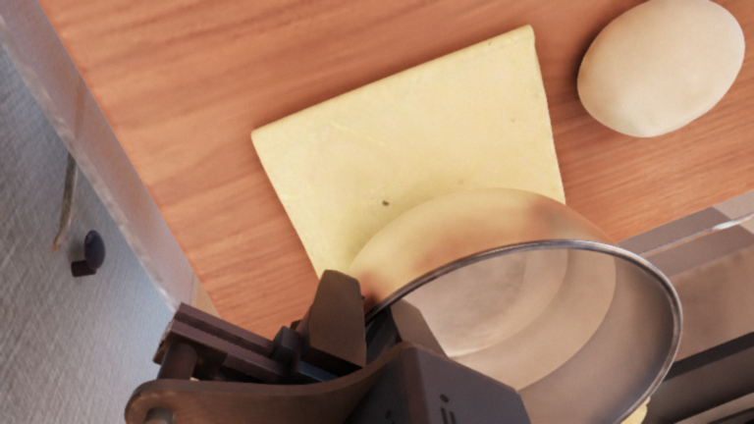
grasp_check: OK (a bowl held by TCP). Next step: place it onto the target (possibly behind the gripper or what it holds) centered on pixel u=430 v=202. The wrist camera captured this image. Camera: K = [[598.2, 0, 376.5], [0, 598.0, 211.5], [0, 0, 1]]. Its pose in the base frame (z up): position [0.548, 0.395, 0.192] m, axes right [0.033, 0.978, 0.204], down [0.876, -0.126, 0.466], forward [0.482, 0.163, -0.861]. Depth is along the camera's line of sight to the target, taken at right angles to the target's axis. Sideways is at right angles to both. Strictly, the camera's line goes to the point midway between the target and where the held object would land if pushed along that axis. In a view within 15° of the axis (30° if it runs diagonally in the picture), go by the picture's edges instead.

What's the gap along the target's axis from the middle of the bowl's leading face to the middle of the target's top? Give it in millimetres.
20 mm
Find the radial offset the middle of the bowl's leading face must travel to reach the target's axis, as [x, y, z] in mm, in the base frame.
[-25.5, -7.1, 0.0]
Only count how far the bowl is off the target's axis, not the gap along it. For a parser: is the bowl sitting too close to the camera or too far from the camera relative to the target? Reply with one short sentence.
It is too far from the camera.
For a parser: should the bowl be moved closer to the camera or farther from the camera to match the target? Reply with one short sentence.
It should be moved closer to the camera.
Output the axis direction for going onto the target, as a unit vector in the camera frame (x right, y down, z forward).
[-0.20, -0.47, 0.86]
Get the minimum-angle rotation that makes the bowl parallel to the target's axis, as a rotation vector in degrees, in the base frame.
[-2, -8, 0]
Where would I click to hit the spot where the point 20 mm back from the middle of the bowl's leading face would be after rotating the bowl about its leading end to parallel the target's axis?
(480, 314)
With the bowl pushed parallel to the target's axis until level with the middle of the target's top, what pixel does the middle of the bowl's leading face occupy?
(446, 254)
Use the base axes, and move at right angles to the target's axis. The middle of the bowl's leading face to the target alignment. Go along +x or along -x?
-x
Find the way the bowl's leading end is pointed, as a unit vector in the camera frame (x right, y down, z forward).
[-0.17, -0.59, 0.79]
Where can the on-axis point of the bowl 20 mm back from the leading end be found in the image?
(477, 320)
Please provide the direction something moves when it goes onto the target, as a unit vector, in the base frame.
[0.00, 0.00, -1.00]
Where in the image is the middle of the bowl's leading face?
(462, 282)
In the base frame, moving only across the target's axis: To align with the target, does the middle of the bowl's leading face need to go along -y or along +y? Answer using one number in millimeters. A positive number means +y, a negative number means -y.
-7
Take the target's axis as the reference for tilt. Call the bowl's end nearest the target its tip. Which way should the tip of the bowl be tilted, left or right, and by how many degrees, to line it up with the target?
Left, 6 degrees
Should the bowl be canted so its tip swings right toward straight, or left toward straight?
Left
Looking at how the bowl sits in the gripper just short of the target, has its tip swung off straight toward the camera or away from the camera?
Its tip has swung 6° toward the camera.
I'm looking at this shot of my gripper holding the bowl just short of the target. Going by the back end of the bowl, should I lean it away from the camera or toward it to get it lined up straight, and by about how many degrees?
Toward the camera, 6°
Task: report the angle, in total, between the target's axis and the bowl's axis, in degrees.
8
